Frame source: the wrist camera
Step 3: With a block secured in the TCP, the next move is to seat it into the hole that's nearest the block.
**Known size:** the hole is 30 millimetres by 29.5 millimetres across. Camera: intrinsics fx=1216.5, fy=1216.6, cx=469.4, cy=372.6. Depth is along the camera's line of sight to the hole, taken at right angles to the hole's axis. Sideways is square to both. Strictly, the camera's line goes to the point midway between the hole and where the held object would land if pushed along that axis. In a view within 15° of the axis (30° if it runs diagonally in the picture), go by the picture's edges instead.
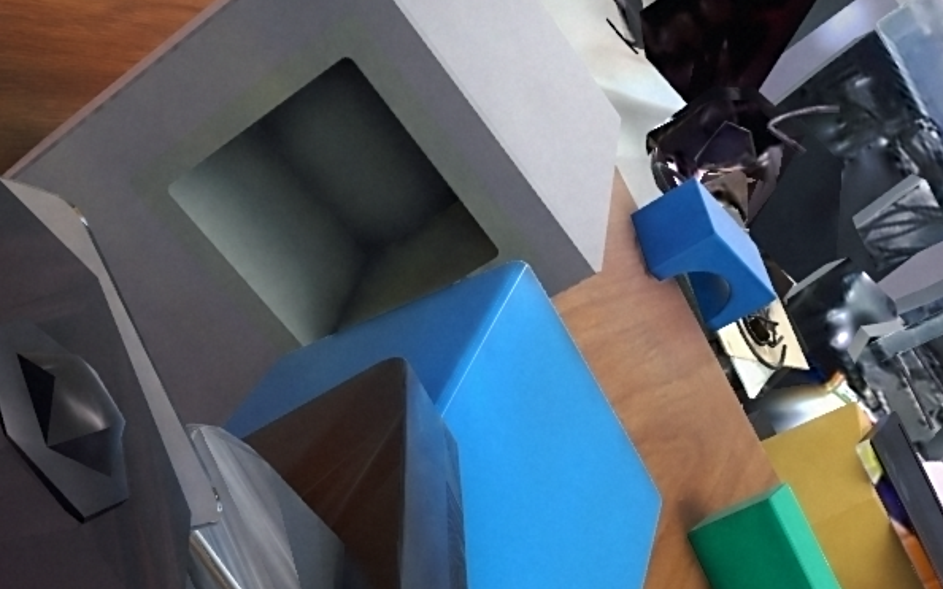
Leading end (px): (469, 425)
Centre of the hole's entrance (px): (332, 221)
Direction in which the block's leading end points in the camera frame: [0.28, -0.52, 0.81]
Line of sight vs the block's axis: 38°
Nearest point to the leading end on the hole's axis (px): (242, 381)
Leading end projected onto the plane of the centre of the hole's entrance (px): (514, 254)
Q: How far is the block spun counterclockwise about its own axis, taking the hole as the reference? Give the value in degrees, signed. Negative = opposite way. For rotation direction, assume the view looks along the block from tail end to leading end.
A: -6
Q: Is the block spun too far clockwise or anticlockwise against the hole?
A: clockwise
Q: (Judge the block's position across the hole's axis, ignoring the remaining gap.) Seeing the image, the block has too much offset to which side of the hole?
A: The right
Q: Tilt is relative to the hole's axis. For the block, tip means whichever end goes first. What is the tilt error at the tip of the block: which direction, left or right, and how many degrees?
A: Right, 7°
